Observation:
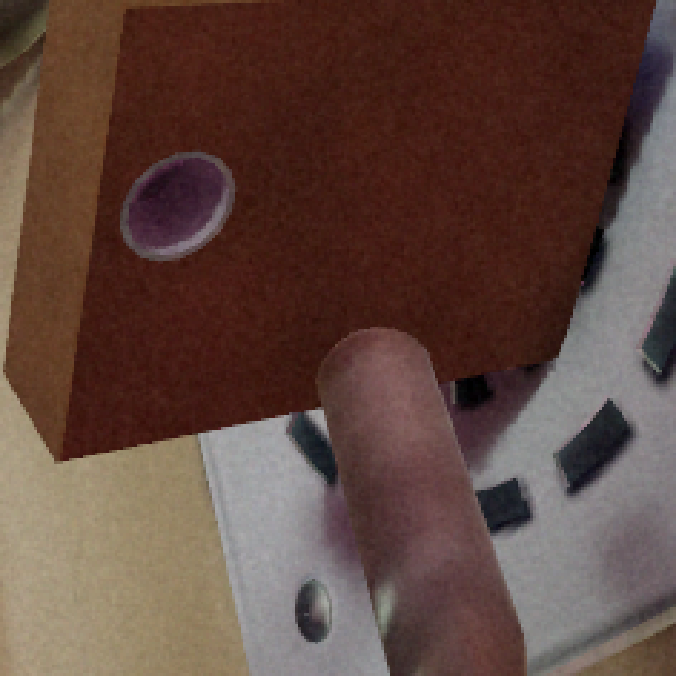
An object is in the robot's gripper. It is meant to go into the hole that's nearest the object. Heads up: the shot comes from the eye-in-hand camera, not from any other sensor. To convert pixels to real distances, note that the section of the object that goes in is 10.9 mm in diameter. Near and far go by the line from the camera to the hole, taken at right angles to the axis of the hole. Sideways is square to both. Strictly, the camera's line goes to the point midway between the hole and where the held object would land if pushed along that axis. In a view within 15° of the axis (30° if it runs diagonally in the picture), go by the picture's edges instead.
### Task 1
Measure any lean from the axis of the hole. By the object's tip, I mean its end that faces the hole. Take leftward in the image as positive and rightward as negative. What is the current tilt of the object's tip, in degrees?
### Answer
-18°

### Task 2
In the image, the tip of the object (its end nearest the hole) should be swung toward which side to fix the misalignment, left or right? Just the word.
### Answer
left

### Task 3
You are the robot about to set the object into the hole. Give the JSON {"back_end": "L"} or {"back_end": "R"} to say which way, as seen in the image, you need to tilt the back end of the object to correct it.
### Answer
{"back_end": "R"}

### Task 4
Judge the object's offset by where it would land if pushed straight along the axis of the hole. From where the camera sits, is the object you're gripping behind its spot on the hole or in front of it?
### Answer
Behind

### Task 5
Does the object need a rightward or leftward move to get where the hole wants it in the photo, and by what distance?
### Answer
Leftward, 4.0 mm

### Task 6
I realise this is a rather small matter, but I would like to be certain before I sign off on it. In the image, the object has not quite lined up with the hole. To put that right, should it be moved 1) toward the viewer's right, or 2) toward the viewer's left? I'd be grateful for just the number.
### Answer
2

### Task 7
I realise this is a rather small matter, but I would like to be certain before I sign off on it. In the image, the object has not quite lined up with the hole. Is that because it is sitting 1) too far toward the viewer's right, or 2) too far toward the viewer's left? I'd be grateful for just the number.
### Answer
1
